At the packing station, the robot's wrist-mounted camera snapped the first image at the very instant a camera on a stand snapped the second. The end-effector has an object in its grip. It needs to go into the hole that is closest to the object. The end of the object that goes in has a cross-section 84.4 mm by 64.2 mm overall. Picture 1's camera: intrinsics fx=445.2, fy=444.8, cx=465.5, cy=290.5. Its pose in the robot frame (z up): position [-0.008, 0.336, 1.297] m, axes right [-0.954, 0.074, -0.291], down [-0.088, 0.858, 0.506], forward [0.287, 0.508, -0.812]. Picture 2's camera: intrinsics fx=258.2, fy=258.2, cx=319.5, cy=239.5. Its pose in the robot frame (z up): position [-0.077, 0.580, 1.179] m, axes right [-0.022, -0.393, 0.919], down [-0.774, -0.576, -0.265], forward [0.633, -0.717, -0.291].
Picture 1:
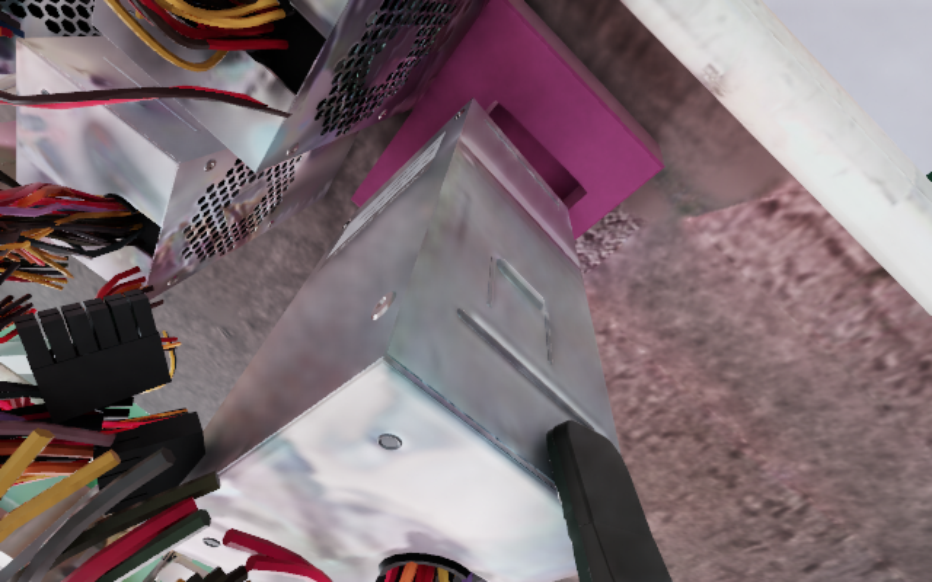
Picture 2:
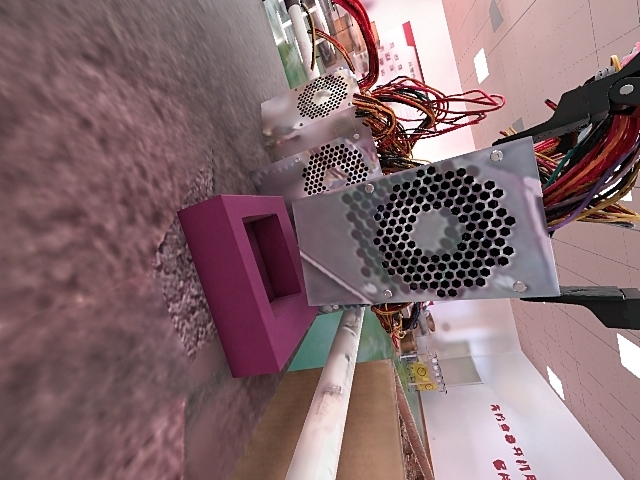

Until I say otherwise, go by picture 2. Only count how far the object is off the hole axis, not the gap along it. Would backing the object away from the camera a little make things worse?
Yes

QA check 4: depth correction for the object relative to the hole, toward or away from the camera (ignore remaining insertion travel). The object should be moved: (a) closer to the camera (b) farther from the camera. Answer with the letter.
a

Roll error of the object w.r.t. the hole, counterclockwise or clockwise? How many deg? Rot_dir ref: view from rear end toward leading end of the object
Clockwise, 7 degrees

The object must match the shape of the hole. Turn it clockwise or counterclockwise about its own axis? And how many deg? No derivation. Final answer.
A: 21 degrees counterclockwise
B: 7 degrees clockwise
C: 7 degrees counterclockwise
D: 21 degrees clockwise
C

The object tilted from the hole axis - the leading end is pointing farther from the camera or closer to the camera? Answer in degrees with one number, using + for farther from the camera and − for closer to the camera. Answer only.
11

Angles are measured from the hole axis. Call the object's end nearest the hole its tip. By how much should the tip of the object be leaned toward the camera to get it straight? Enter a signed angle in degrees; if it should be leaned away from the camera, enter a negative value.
11°

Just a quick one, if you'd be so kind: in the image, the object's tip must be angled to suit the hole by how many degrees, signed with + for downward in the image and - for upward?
+6°

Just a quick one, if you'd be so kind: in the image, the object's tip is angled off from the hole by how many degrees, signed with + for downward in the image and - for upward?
-6°
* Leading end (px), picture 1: [454, 213]
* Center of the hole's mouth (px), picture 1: [487, 203]
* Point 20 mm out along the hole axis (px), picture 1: [477, 216]
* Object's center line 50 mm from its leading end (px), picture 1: [439, 271]
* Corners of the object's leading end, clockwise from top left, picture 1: [348, 219], [473, 97], [567, 207], [439, 300]
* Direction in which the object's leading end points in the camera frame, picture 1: [0.09, -0.58, 0.81]
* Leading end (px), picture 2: [318, 249]
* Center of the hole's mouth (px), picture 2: [276, 260]
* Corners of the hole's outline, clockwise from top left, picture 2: [241, 217], [276, 212], [302, 292], [275, 321]
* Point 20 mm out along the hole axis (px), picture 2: [296, 254]
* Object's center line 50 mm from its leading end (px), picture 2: [373, 240]
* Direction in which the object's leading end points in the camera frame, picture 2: [-0.87, 0.15, 0.47]
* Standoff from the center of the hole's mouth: 38 mm
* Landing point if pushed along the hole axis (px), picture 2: [281, 259]
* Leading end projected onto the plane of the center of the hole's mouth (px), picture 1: [475, 187]

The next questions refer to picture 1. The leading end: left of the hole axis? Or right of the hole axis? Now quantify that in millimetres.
Left, 7 mm

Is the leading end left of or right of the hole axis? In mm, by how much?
Left, 7 mm
